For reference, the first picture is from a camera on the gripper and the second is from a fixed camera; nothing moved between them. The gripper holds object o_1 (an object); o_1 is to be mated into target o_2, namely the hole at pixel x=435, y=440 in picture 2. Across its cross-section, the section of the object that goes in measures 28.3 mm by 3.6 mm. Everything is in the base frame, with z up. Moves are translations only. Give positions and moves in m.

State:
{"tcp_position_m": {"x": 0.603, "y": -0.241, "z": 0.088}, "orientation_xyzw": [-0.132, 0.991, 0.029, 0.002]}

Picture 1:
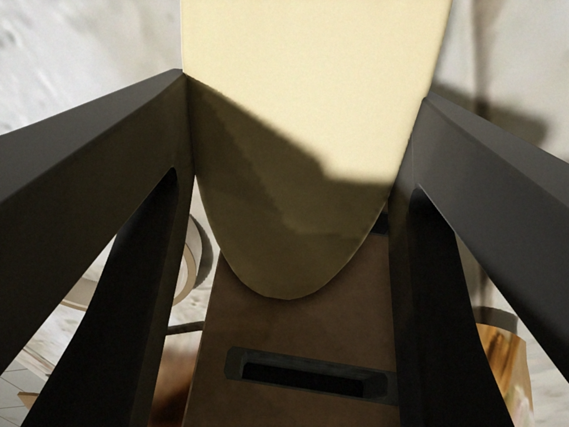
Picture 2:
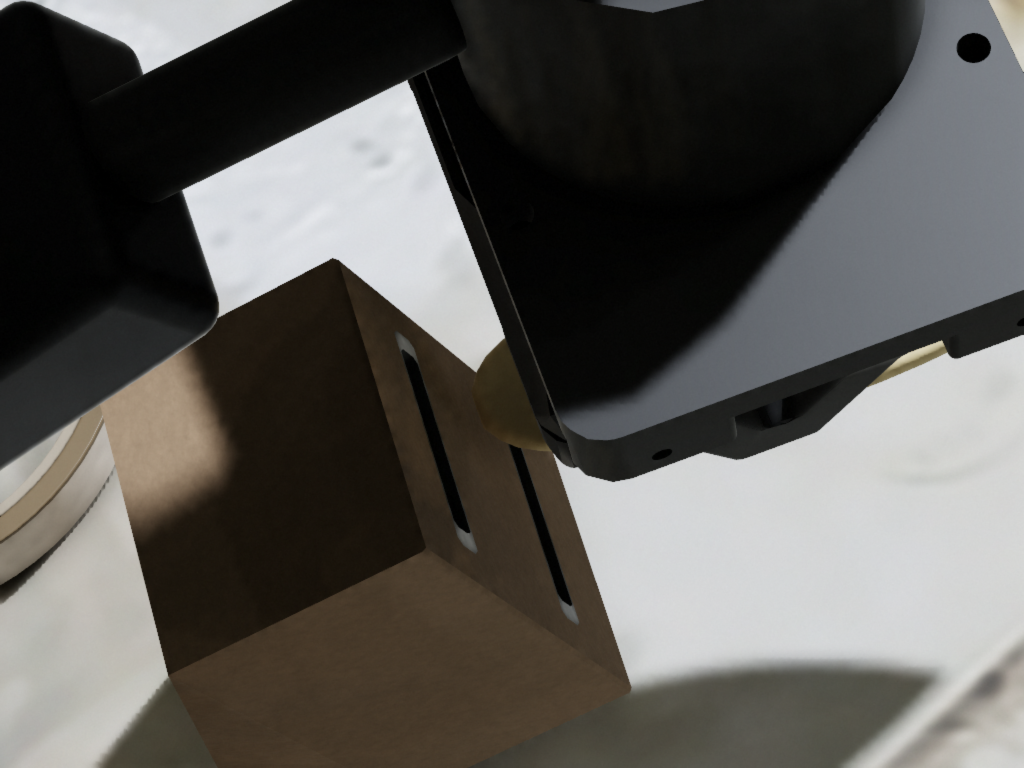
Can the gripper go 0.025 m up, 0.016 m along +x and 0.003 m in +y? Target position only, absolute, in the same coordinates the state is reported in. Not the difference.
{"x": 0.619, "y": -0.238, "z": 0.113}
